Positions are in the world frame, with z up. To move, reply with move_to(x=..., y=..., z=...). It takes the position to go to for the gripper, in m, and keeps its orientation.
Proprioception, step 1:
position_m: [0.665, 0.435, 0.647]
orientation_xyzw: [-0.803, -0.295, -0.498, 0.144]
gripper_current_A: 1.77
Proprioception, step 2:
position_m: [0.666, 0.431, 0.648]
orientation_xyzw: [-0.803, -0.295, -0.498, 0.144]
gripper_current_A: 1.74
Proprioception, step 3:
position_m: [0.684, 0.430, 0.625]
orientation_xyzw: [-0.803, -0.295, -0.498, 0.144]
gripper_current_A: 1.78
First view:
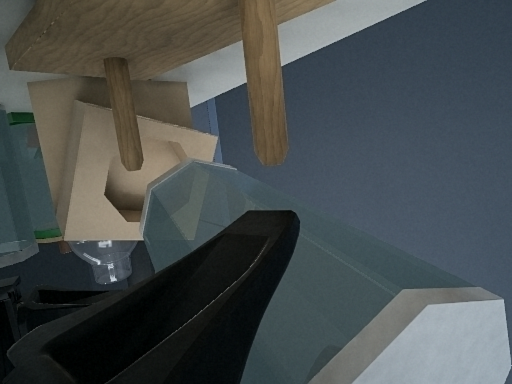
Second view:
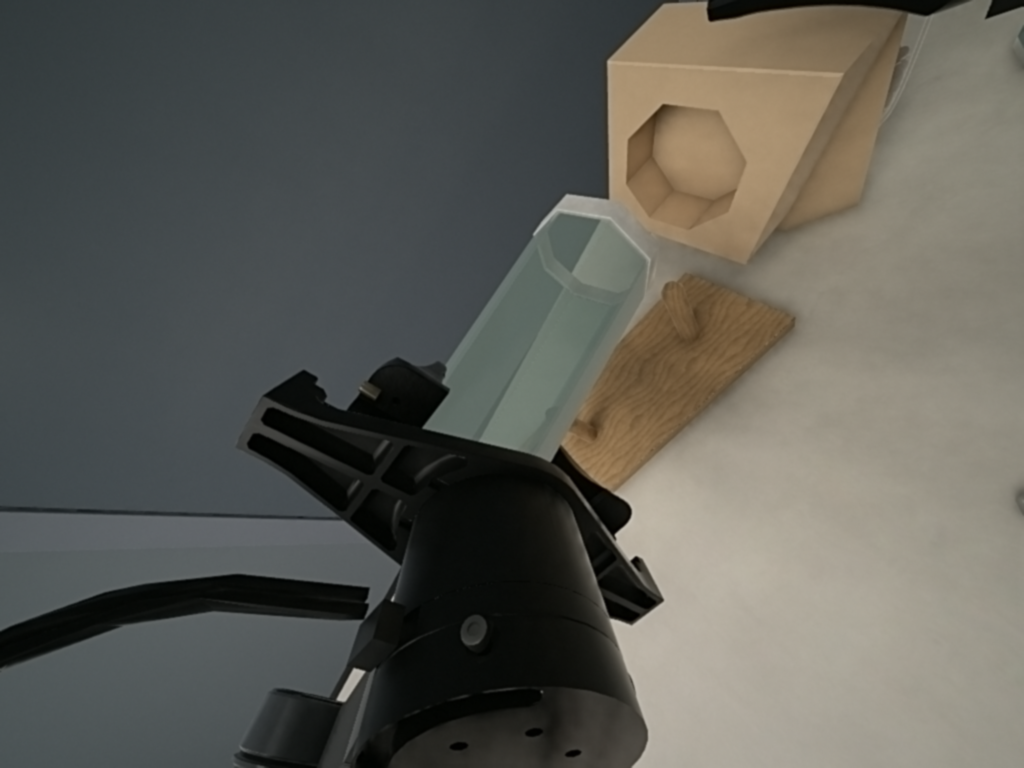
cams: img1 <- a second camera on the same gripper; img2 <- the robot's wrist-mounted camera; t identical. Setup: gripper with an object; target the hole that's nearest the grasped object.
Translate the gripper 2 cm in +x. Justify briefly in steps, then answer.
Now at [0.684, 0.430, 0.625]
Move by [0.020, 0.000, 0.000]
x: 0.684 + 0.020 = 0.704
y: 0.430 + 0.000 = 0.430
z: 0.625 + 0.000 = 0.625
Answer: move_to(x=0.704, y=0.430, z=0.625)
